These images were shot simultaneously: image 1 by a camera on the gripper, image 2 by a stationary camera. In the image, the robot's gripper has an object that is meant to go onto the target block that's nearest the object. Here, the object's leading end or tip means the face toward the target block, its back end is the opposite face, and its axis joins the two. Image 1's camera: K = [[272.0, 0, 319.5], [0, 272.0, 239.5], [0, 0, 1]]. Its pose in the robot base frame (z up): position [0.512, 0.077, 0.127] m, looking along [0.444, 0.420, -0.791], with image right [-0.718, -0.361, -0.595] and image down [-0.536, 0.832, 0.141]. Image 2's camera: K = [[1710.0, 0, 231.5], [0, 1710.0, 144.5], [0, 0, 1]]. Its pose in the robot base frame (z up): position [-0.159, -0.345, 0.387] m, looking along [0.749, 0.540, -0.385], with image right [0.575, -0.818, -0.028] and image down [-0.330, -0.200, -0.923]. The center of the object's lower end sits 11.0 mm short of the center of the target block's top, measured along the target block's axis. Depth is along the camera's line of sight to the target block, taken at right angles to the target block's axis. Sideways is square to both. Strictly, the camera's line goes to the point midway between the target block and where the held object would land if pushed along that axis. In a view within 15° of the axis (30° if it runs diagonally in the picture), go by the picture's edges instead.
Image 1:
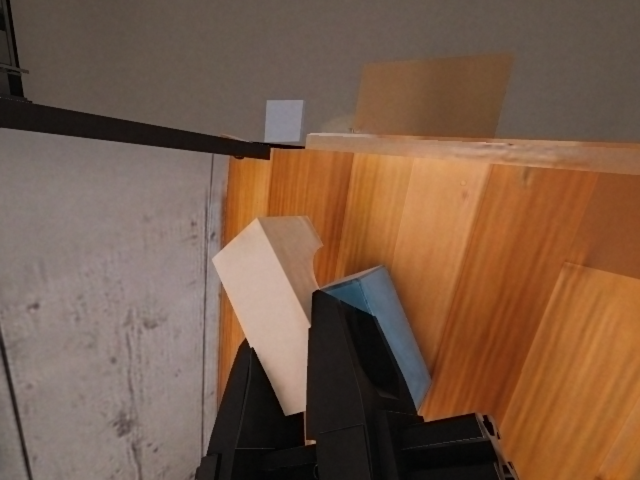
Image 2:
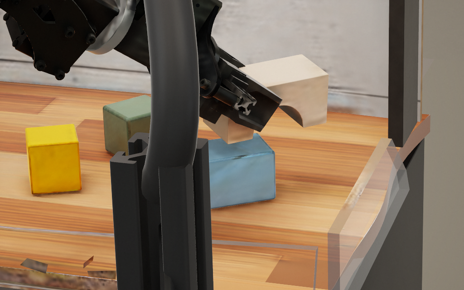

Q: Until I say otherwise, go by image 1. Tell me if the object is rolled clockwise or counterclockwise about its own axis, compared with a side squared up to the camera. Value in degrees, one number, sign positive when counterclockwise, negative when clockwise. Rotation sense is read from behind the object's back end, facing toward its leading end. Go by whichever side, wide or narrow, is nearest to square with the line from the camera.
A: +4
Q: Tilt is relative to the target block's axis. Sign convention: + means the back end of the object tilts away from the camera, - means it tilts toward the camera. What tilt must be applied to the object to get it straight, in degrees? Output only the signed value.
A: +5
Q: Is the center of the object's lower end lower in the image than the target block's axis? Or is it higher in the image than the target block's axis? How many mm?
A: 28.3 mm higher
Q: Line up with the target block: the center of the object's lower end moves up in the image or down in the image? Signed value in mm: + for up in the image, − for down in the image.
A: -28.3
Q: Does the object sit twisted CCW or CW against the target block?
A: It sits twisted 10° CCW.
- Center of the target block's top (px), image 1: (356, 351)
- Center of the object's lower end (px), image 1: (317, 295)
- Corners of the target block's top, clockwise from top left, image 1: (308, 293), (357, 277), (414, 422), (355, 418)
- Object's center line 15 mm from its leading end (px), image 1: (295, 305)
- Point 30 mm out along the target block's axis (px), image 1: (314, 390)
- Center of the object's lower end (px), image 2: (264, 122)
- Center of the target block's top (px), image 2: (213, 149)
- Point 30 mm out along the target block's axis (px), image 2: (211, 97)
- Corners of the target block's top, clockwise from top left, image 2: (152, 147), (258, 131), (275, 151), (167, 167)
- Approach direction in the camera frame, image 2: [0.03, 0.92, 0.38]
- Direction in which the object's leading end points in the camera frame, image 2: [-0.02, 0.89, 0.45]
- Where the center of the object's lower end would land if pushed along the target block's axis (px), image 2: (265, 141)
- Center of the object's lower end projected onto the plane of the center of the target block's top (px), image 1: (331, 287)
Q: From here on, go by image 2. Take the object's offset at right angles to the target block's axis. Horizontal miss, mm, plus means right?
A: 28.1 mm
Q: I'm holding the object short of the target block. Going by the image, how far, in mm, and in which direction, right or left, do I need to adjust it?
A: 28.1 mm, left
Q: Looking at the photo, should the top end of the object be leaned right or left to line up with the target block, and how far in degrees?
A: Left, 3°
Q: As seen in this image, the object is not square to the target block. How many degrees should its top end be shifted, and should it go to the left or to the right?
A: 3 degrees, to the left
